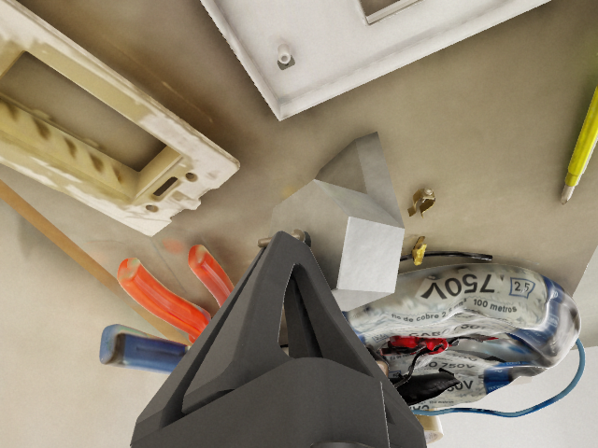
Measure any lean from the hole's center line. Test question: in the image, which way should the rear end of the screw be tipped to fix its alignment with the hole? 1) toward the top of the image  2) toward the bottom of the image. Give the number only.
1

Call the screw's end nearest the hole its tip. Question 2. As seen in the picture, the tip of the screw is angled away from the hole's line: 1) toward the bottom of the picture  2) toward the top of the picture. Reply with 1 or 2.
2

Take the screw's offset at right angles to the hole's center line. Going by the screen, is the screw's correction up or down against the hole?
The correction is down on the screen.

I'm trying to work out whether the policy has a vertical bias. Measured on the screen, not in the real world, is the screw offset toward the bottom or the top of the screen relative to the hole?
Top

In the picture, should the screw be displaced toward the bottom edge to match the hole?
Yes

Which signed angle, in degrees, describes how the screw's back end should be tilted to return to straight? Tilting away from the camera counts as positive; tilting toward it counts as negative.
+12.5°

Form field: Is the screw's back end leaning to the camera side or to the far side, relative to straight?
The back end leans 12.5° to the camera side.
